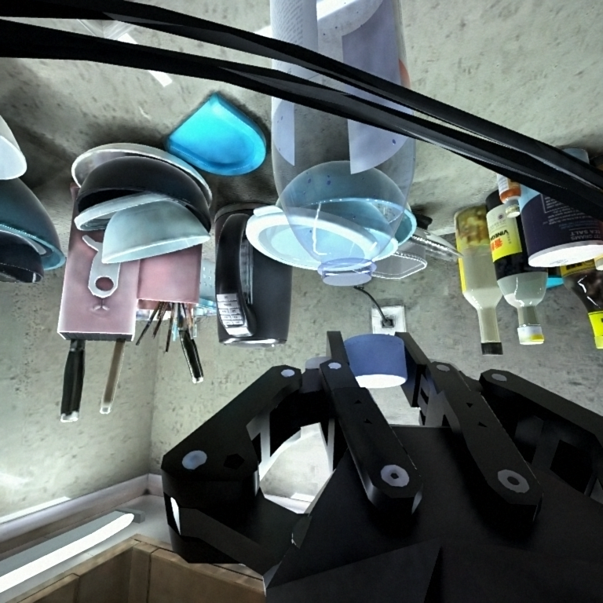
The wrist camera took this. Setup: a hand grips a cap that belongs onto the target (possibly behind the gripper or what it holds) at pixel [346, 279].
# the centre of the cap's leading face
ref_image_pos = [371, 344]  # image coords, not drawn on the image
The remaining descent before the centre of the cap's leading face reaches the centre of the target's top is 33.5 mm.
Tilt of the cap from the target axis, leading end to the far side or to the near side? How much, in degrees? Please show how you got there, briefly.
If it were straight, the cap would be seen about 86° from end-on
It's seen about 71° from end-on
Its back end leans 86 - 71 = 15° to the near side, so its leading end points to the far side
Answer: 15 deg to the far side
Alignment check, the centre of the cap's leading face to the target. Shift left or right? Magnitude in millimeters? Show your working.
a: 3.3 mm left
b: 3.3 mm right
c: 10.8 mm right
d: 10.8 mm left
Leading end at [371, 344], target at [346, 279]
Gap along the axis ≈ 33.5 mm
Pushed straight on, it lands at [367, 279]
Its miss has a component of 21.1 px right
Scale that way ≈ 1.96 px/mm
Offset = 21.1 / 1.96 = 10.8 mm
Answer: d
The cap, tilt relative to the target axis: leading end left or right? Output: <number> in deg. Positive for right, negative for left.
-1
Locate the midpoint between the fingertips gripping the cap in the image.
[365, 347]
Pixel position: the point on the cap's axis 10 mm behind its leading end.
[373, 364]
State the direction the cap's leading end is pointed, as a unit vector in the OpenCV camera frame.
[0.02, -0.89, 0.45]
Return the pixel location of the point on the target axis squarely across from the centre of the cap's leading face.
[349, 344]
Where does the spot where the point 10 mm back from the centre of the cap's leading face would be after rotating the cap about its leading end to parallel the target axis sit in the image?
[373, 364]
